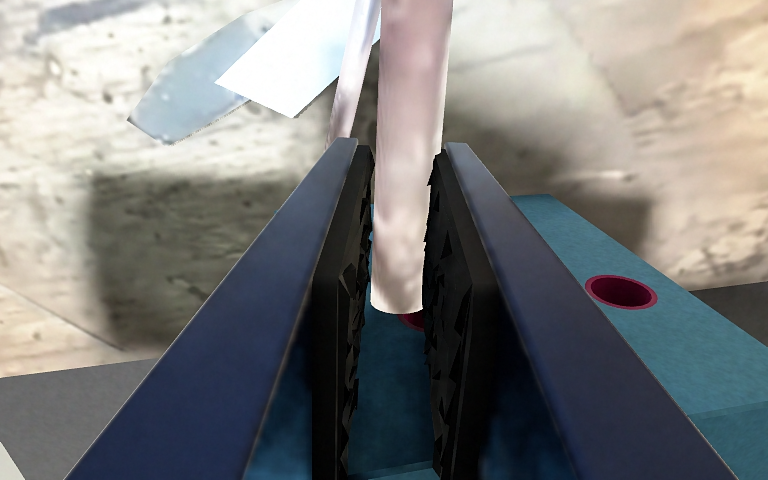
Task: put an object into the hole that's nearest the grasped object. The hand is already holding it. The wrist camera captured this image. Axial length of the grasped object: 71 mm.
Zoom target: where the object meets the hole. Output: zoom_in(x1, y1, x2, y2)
zoom_in(240, 100, 520, 380)
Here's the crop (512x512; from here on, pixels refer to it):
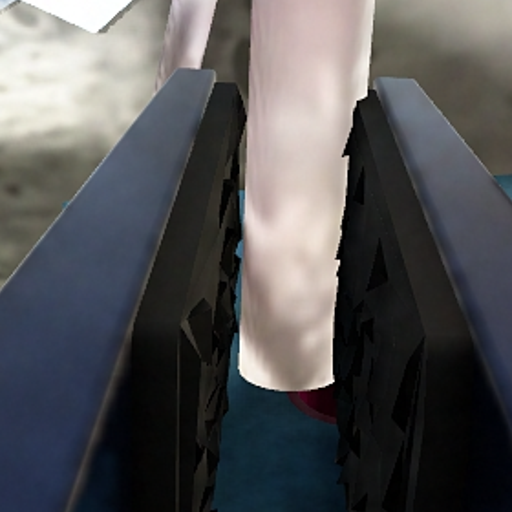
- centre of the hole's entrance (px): (355, 388)
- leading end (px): (291, 367)
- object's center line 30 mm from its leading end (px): (310, 57)
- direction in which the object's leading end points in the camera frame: [-0.04, 0.93, 0.37]
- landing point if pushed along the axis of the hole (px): (290, 388)
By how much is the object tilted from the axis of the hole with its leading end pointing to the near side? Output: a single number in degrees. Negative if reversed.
4
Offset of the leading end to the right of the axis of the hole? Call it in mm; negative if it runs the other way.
-6.4
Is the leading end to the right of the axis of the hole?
no
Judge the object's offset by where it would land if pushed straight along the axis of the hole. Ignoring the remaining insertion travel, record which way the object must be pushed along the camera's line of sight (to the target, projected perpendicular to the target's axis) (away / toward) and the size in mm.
Away, 0.9 mm
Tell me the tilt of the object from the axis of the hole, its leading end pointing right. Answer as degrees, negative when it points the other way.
0
